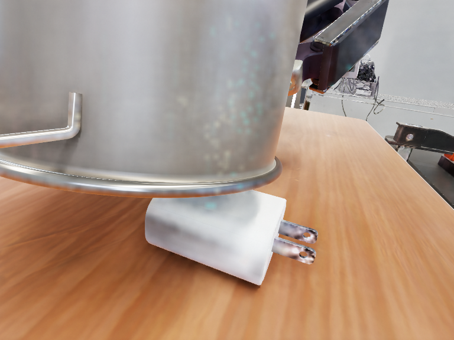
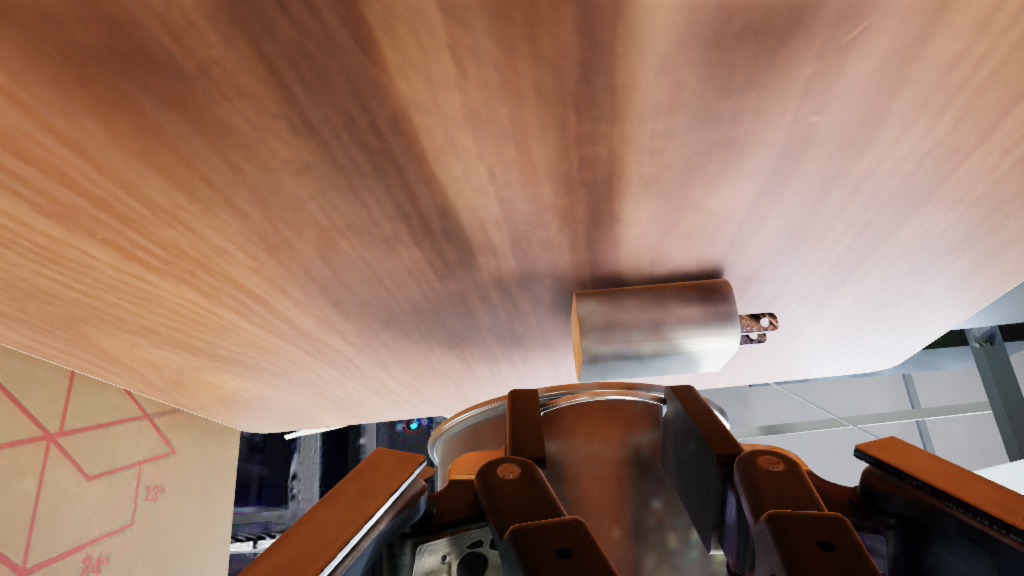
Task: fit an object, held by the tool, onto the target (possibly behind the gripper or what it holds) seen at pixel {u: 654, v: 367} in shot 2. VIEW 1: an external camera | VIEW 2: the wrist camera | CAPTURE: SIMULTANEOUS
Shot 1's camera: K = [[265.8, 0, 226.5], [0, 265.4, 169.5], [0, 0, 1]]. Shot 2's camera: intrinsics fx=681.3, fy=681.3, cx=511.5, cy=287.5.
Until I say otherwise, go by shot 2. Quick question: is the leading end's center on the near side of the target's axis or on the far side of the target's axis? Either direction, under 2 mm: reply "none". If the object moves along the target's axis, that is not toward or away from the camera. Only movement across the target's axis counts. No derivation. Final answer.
Far side
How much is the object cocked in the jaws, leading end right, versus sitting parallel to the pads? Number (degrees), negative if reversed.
-1
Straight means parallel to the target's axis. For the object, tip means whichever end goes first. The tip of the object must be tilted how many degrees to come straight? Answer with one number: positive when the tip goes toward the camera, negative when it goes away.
+9°
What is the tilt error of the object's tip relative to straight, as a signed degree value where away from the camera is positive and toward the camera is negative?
+9°
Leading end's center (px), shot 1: [148, 147]
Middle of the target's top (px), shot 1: [223, 196]
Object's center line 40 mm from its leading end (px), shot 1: [158, 27]
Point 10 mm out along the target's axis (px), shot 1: [225, 174]
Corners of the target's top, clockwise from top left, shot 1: [150, 195], [188, 169], [287, 197], [273, 235]
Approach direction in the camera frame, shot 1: [-0.12, 0.91, 0.39]
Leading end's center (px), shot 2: [576, 440]
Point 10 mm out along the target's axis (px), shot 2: [659, 399]
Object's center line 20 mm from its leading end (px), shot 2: [583, 503]
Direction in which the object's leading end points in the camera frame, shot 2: [-0.05, -0.86, 0.51]
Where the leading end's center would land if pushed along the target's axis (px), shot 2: [570, 385]
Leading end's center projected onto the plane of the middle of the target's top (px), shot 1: [148, 192]
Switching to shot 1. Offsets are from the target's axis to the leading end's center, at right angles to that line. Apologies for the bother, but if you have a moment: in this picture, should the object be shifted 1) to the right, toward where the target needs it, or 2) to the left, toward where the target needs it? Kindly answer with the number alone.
1
